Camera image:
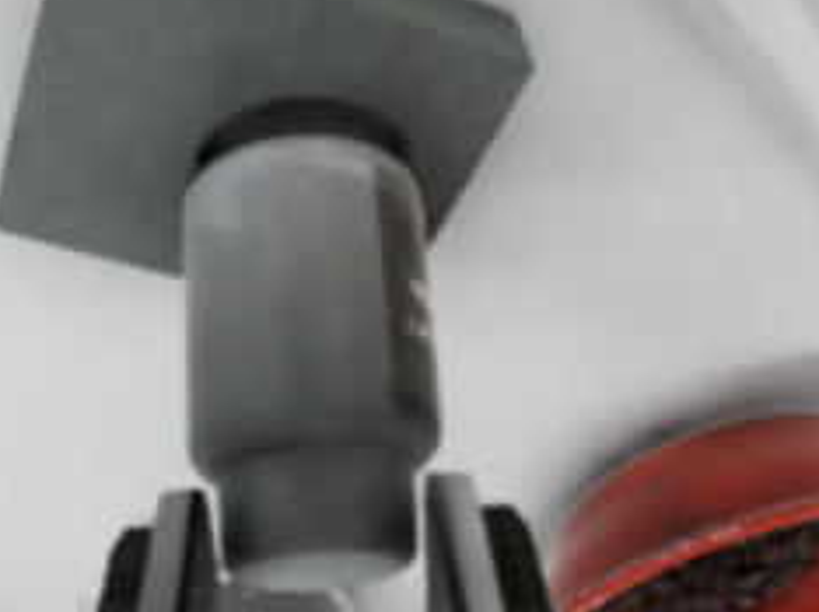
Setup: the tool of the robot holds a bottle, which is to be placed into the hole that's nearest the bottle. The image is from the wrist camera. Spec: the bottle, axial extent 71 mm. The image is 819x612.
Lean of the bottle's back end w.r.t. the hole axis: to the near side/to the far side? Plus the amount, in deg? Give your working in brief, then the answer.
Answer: Leading end at (300, 198)
50 mm back along its center line: (314, 446)
If it were straight, that would be at (308, 402)
The difference has a component of 53.5 px to the far side
At about 3.89 px/mm, that's 53.5 / 3.89 = 13.8 mm
Its back end leans asin(13.8 / 50) = 16° that way, so its leading end points to the near side
=> far side, 16°
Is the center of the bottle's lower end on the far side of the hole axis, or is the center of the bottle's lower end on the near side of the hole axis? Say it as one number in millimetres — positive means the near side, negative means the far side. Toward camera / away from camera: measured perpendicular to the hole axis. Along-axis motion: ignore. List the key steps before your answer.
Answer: Leading end at (300, 198), hole at (302, 186)
Gap along the axis ≈ 7.9 mm
Pushed straight in, it lands at (299, 172)
Its miss has a component of 13.3 px to the near side
Scale that way ≈ 4.03 px/mm
Offset = 13.3 / 4.03 = 3.3 mm
=> 3.3
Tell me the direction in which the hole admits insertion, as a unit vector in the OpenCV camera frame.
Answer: [-0.04, -0.64, 0.76]
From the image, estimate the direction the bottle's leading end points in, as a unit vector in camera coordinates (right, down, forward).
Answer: [-0.06, -0.83, 0.56]
